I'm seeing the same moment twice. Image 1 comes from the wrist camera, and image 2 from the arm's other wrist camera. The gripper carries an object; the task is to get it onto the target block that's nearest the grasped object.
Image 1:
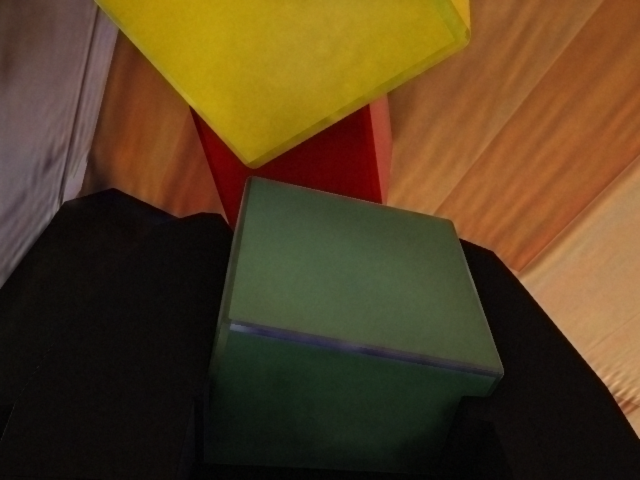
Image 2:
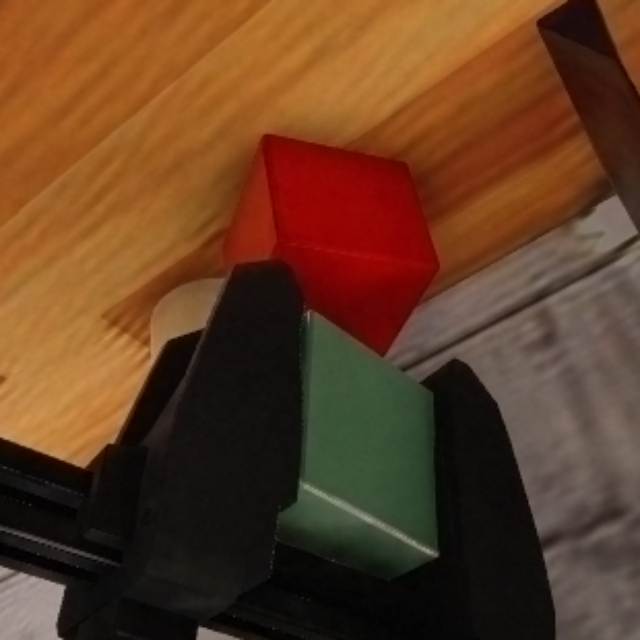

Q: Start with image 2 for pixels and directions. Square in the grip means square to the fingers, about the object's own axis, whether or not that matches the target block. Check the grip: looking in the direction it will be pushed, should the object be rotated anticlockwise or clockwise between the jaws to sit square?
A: It should be rotated anticlockwise between the jaws.
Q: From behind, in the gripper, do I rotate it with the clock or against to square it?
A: against
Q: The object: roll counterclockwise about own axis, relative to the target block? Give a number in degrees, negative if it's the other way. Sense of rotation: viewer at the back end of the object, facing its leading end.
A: -24
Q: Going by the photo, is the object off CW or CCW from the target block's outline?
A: It's off 24° CW.
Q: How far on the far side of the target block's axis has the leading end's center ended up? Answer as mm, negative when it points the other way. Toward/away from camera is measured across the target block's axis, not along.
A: -7.7
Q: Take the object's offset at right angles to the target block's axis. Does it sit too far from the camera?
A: No.
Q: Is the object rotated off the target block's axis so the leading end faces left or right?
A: right
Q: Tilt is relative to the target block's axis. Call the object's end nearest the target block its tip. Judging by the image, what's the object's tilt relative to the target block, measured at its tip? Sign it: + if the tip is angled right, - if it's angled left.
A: 10°
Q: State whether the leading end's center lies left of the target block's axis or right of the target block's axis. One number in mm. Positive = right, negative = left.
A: -5.9
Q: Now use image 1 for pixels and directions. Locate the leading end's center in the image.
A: [325, 277]
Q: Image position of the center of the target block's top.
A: [290, 172]
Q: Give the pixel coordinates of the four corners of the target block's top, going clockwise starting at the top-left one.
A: [184, 103], [365, 87], [385, 233], [231, 239]
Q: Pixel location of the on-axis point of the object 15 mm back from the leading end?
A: [327, 351]
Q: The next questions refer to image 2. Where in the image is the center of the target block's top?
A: [333, 314]
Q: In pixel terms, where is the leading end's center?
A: [313, 395]
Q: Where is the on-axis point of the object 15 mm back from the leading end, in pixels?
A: [309, 476]
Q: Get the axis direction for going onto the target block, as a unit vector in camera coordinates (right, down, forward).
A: [-0.11, -0.82, 0.57]
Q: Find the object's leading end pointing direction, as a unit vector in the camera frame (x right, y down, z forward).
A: [0.07, -0.83, 0.56]
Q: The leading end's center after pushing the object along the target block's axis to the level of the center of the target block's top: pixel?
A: [295, 292]
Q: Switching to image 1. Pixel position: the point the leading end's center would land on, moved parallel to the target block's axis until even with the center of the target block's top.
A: [343, 188]
